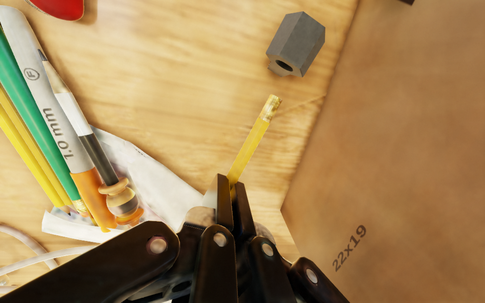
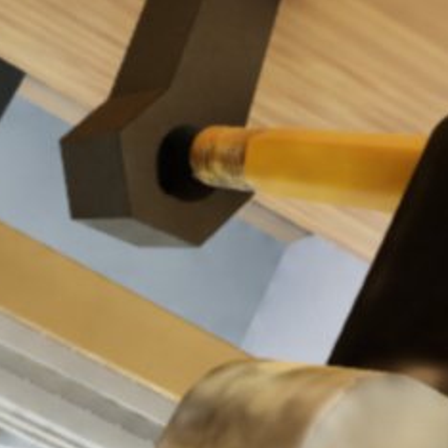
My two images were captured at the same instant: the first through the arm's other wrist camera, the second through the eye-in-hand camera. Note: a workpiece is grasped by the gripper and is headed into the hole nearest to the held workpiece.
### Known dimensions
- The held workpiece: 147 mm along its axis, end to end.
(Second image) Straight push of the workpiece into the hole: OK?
Not yet. Tilt the workpiece's tail end 5 degrees up in the image and 4 degrees farther from the camera, pivoting on its leading end. Shift the workpiece 4.9 mm farther from the camera. Then guide it straight in.
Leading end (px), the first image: (276, 97)
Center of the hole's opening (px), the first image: (284, 65)
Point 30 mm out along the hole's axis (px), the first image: (254, 118)
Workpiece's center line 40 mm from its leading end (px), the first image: (241, 162)
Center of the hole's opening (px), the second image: (189, 164)
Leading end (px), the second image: (215, 156)
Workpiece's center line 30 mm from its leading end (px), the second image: (354, 170)
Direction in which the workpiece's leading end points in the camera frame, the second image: [-0.51, -0.07, 0.86]
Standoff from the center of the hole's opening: 14.8 mm
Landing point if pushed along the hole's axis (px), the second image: (156, 162)
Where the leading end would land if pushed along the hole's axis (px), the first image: (292, 70)

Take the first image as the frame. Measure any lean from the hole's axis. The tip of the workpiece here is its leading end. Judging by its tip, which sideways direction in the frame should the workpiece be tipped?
Right

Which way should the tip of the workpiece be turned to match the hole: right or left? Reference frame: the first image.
Right
